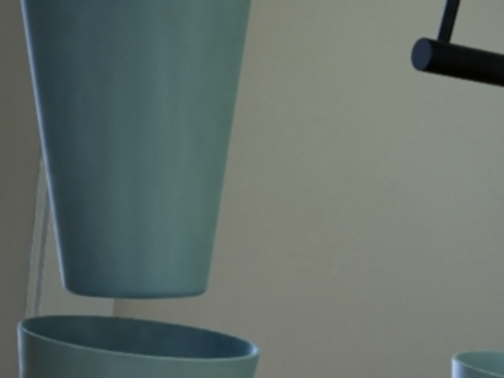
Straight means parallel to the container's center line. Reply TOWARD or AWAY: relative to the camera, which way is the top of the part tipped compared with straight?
AWAY

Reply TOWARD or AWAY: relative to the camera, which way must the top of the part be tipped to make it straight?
TOWARD

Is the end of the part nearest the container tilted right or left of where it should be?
right

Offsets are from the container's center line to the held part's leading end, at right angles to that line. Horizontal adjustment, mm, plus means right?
3.9 mm

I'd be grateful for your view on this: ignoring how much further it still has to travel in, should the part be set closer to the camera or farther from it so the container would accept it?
closer

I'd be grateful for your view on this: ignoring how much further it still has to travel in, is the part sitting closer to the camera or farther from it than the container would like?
farther

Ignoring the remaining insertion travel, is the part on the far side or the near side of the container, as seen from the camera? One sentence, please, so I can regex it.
It is on the far side.
